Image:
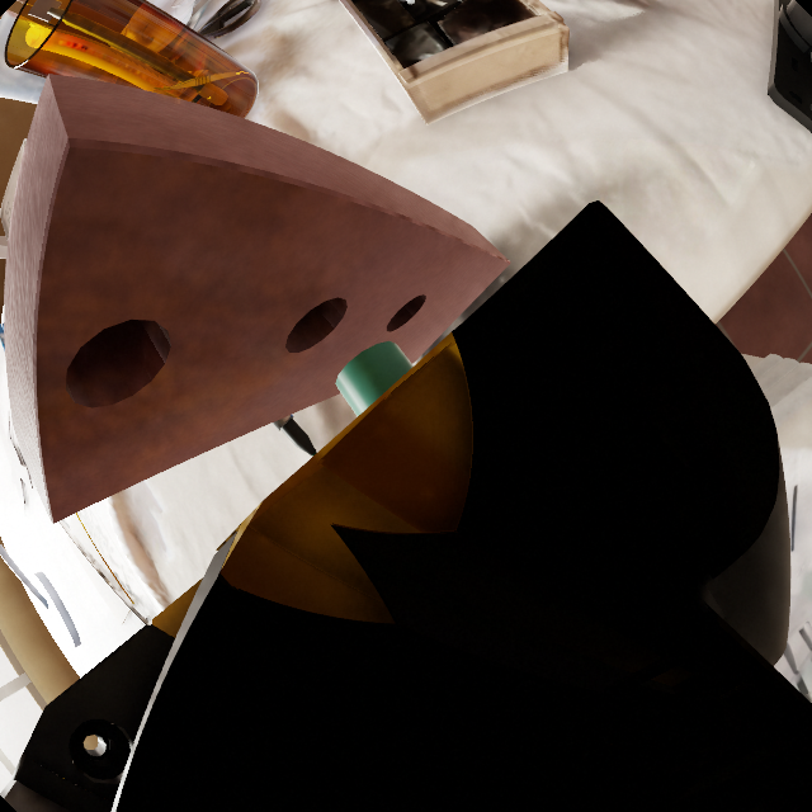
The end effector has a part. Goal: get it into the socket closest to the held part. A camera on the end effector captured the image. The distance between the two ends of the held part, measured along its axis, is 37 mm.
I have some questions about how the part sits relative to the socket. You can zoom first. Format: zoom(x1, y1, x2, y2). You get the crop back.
zoom(230, 200, 440, 410)
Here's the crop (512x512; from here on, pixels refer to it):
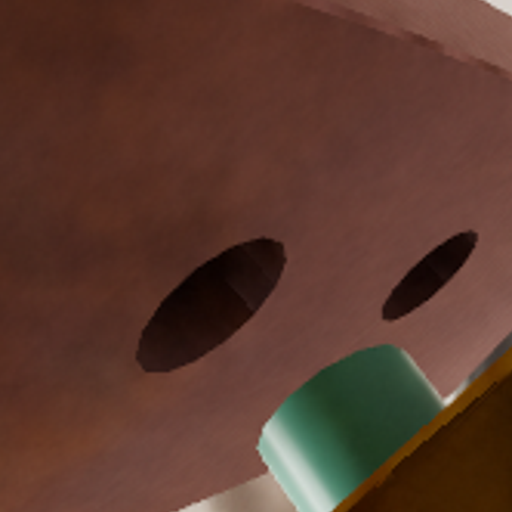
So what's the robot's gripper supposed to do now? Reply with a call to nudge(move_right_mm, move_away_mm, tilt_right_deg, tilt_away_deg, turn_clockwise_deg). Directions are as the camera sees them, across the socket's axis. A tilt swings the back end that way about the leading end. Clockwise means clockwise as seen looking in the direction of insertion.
nudge(-2.4, 2.4, 5, 10, 0)
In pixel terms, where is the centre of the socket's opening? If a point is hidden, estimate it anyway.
(213, 307)
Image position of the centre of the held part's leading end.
(332, 403)
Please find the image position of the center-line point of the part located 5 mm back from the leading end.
(364, 448)
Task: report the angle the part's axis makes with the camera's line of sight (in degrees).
66.5°
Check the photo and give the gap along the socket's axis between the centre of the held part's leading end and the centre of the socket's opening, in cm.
1.49 cm
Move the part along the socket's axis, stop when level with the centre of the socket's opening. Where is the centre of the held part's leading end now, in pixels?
(226, 282)
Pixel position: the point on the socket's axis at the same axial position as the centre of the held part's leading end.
(315, 427)
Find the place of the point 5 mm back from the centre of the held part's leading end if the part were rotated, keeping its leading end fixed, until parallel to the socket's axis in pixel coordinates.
(370, 447)
